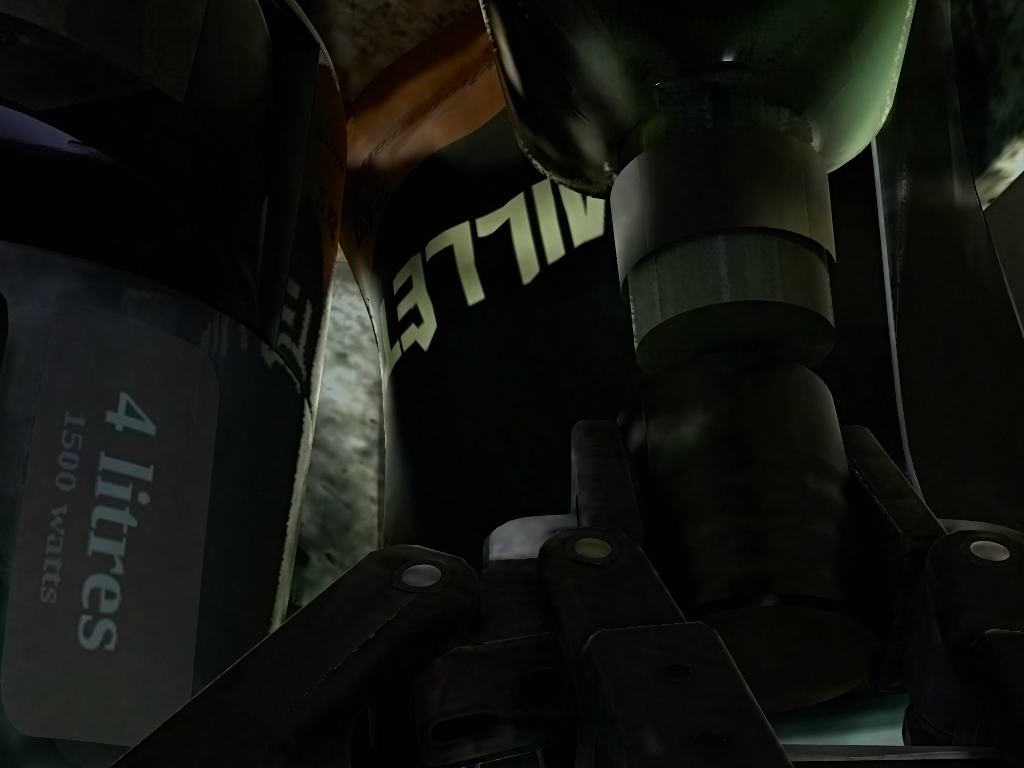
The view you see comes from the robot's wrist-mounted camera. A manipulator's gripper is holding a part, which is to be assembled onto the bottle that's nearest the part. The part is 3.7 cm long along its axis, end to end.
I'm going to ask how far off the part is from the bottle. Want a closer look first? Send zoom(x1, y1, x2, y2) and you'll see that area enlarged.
zoom(340, 168, 940, 768)
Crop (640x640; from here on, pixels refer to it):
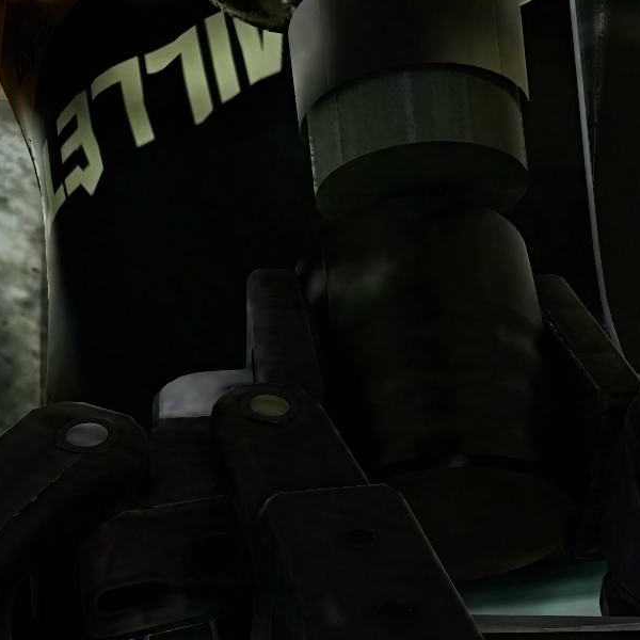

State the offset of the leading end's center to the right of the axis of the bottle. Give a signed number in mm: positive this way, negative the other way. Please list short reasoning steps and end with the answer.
Leading end at (409, 272), bottle at (420, 193)
Gap along the axis ≈ 7.5 mm
Pushed straight on, it lands at (404, 222)
Its miss has a component of 18.9 px to the left
Scale that way ≈ 7.62 px/mm
Offset = 18.9 / 7.62 = 2.5 mm
Final answer: -2.5

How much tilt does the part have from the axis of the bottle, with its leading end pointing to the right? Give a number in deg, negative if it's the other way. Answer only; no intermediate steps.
-2

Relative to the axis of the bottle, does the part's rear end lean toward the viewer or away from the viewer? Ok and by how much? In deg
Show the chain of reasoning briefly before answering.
If it were straight, the part would be seen about 67° from end-on
It's seen about 52° from end-on
Its rear end leans 67 - 52 = 15° toward the viewer, so its leading end points away from the viewer
Final answer: 15 degrees toward

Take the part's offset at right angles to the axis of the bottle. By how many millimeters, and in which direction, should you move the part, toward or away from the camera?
8.1 mm toward the camera

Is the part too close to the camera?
No.

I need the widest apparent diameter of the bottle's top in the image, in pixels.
214

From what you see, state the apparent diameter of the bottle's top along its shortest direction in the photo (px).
95

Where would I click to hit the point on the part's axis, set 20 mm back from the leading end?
(427, 399)

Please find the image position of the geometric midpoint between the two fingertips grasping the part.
(400, 334)

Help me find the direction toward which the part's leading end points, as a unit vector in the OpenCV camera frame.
[0.01, -0.76, 0.65]

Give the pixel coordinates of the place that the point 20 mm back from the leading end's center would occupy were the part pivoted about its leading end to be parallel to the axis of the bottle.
(424, 416)

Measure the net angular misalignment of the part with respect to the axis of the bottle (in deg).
14
